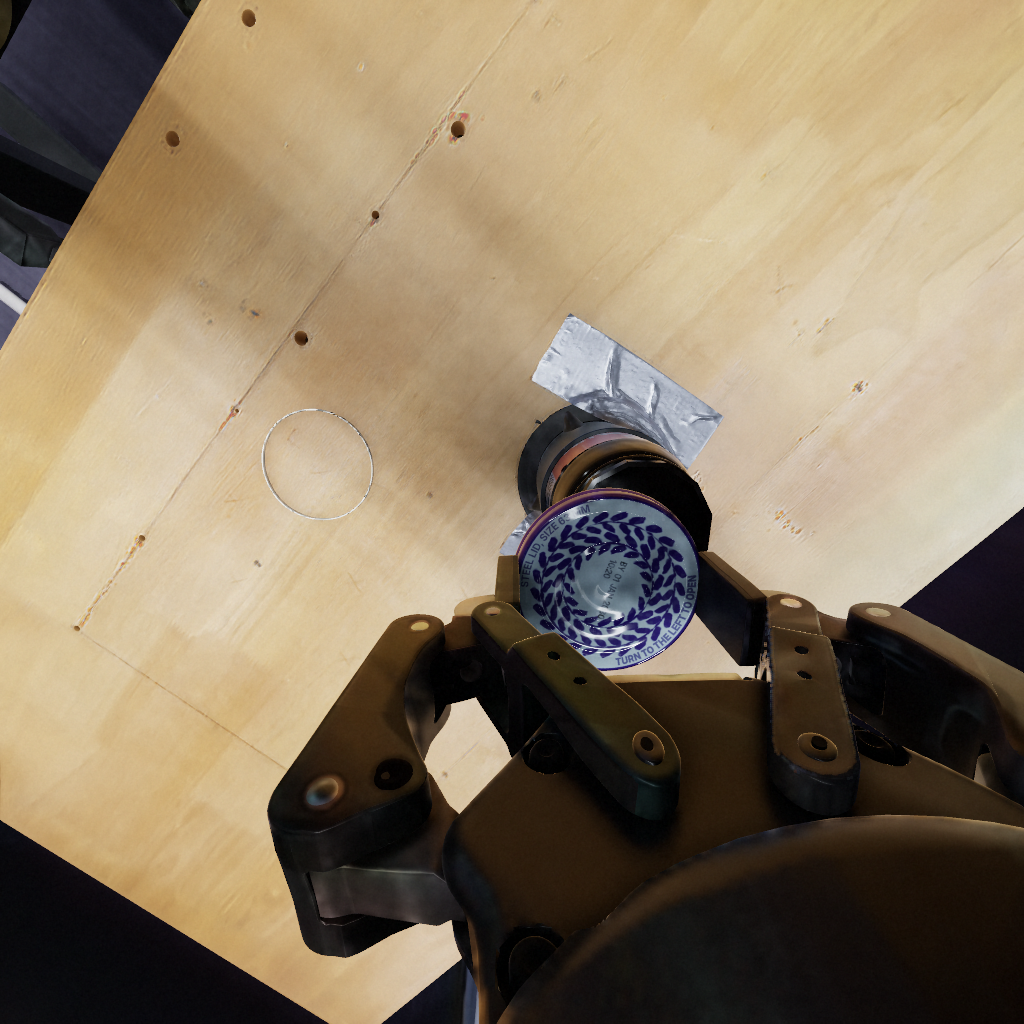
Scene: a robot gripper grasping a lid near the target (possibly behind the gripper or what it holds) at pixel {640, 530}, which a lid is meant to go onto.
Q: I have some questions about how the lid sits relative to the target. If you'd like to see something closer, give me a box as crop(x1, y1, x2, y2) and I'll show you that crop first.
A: crop(410, 340, 790, 720)
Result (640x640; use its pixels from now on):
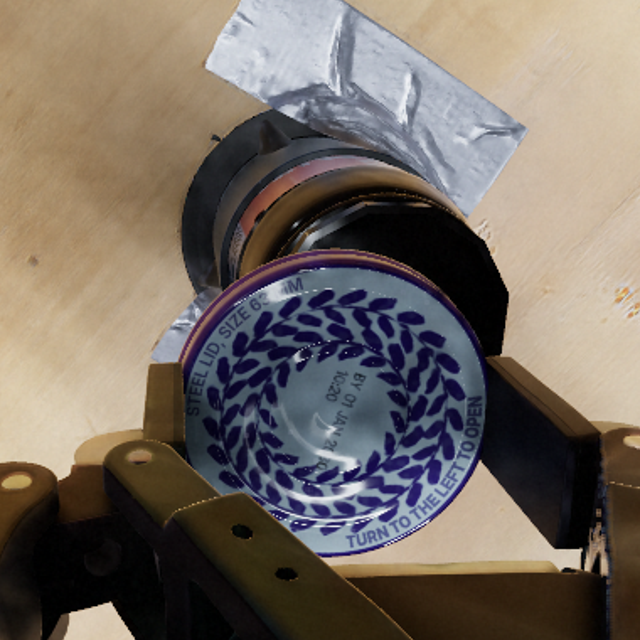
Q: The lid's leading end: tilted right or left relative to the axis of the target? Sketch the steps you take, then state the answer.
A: Leading end at [326, 401]
10 mm back along its center line: [336, 420]
If it were straight, that would be at [334, 420]
The difference has a component of 1.8 px right
At about 4.95 px/mm, that's 1.8 / 4.95 = 0.4 mm
Its rear end leans asin(0.4 / 10) = 2° that way, so its leading end points left
Final answer: Left
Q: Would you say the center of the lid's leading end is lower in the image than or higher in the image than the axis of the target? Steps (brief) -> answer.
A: Leading end at [326, 401], target at [388, 321]
Gap along the axis ≈ 29.1 mm
Pushed straight on, it lands at [307, 357]
Its miss has a component of 36.6 px toward the bottom of the picture
Scale that way ≈ 3.81 px/mm
Offset = 36.6 / 3.81 = 9.6 mm
Final answer: Lower
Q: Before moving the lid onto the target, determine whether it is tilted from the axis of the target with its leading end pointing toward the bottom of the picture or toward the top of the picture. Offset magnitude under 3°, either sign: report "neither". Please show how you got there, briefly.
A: Leading end at [326, 401]
10 mm back along its center line: [336, 420]
If it were straight, that would be at [334, 420]
The difference has a component of 0.9 px toward the top of the picture
At about 4.57 px/mm, that's 0.9 / 4.57 = 0.2 mm
Its rear end leans asin(0.2 / 10) = 1° that way, so its leading end points toward the bottom of the picture
Final answer: neither
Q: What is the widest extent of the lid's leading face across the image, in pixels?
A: 314
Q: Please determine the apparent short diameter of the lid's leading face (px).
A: 289
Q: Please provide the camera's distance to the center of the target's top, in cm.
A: 19.9 cm
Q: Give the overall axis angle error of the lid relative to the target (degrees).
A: 2
